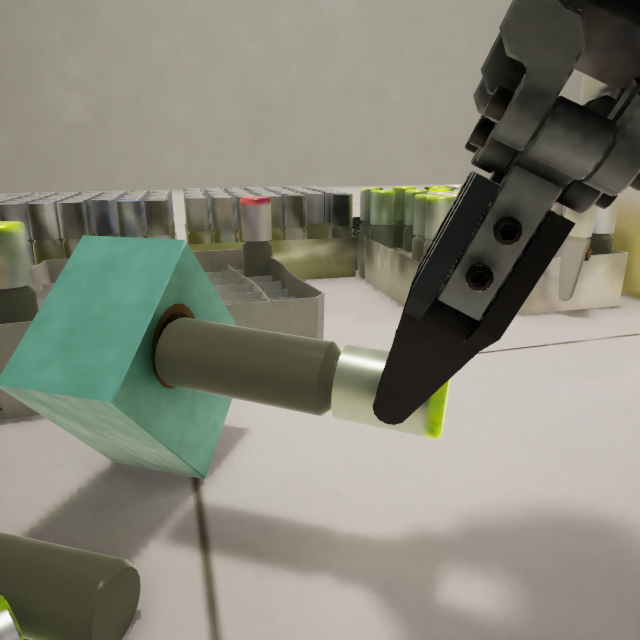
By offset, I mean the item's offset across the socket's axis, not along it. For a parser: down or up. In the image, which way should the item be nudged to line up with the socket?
up
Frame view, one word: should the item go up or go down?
up
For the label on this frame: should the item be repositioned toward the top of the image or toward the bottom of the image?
Top
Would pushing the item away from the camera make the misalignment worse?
No
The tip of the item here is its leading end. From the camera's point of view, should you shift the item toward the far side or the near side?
The far side
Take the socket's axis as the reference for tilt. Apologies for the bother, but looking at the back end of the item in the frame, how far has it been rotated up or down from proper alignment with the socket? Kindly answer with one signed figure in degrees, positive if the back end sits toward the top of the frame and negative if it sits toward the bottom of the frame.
-3°
